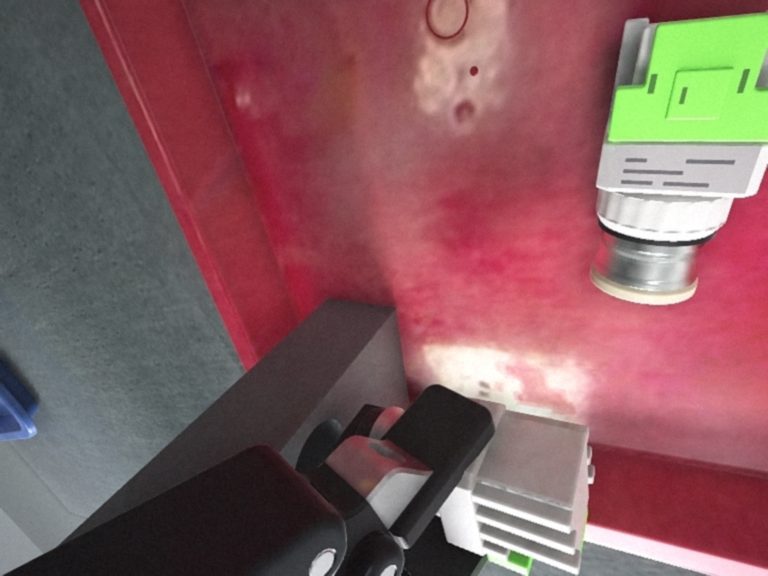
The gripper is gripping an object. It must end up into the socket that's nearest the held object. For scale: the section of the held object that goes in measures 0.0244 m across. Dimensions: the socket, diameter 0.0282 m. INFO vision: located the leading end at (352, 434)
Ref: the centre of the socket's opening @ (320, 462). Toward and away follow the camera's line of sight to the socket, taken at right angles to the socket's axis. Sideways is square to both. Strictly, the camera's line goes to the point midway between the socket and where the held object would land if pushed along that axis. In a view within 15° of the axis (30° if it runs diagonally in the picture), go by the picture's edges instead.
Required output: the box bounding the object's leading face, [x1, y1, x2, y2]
[329, 401, 372, 471]
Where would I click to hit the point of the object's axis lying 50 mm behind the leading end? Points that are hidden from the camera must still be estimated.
(497, 477)
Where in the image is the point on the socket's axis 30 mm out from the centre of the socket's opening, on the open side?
(402, 491)
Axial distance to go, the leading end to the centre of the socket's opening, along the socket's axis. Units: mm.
7.3 mm
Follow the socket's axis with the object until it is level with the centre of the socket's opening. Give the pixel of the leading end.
(334, 429)
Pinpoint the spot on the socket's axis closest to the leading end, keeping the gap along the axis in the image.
(339, 468)
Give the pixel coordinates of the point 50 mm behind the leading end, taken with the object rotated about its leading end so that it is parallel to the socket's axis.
(501, 481)
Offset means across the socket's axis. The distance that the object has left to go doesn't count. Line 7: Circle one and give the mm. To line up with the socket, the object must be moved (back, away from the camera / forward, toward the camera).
Forward, toward the camera, 1.7 mm
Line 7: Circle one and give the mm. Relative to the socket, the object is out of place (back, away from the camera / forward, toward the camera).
Back, away from the camera, 1.7 mm
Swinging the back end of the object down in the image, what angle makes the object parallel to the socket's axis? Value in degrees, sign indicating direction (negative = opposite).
1
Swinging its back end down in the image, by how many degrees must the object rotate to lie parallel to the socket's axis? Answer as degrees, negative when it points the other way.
1
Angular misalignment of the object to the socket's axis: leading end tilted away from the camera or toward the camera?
Away
